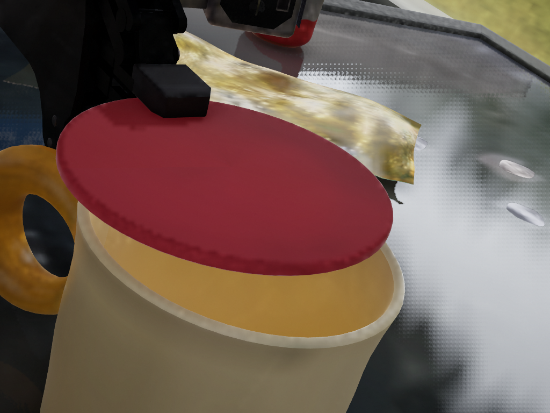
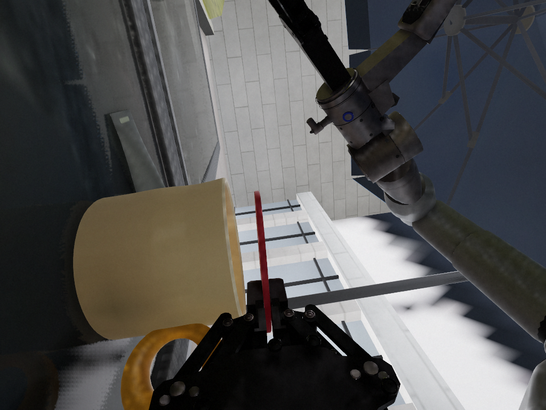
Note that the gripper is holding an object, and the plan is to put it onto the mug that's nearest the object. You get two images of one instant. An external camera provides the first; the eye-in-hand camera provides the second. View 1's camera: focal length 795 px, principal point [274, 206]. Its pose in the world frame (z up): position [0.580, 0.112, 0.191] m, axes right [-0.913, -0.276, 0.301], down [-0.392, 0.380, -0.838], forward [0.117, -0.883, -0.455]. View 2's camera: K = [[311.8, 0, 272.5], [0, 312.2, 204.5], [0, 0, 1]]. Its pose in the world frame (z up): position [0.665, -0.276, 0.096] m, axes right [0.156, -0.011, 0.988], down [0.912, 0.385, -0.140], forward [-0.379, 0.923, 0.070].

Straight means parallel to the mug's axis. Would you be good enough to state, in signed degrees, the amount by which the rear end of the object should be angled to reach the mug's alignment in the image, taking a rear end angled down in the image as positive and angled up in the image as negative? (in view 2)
-3.5°

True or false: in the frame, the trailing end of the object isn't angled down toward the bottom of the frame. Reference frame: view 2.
False

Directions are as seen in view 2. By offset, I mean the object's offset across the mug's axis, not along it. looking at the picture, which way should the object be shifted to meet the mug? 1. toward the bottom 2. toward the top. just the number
2
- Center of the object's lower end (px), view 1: [228, 178]
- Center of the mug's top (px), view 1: [248, 230]
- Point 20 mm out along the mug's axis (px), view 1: [270, 168]
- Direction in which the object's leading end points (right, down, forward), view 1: [-0.24, 0.85, 0.46]
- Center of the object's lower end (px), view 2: [259, 259]
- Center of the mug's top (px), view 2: [236, 247]
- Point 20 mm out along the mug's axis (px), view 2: [266, 243]
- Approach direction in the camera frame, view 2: [-0.99, 0.14, -0.07]
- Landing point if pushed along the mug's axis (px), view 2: [238, 262]
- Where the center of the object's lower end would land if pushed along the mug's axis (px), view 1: [214, 221]
